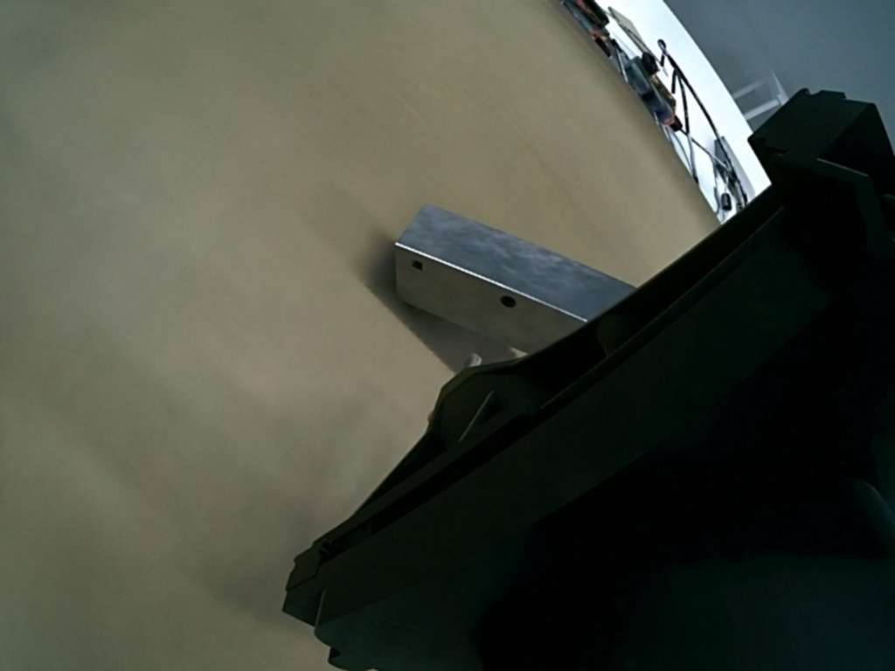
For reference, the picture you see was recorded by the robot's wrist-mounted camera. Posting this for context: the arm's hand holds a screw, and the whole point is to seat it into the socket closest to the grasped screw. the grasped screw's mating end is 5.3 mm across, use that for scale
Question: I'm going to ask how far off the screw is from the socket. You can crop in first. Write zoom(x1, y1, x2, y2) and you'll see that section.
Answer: zoom(400, 260, 550, 410)
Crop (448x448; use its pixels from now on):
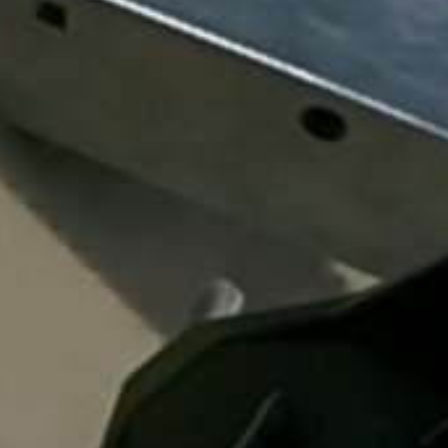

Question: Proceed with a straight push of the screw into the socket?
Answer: Not yet. Shift the screw 2.1 mm right and 5.9 mm farther from the camera. Then guide it straight in.
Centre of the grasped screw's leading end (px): (225, 290)
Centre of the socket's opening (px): (323, 124)
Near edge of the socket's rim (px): (330, 109)
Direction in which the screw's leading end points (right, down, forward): [0.43, -0.75, 0.50]
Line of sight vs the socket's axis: 53°

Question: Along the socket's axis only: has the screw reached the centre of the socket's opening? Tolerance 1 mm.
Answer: No
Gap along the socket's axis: 31.8 mm
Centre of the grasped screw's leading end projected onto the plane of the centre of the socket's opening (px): (320, 92)
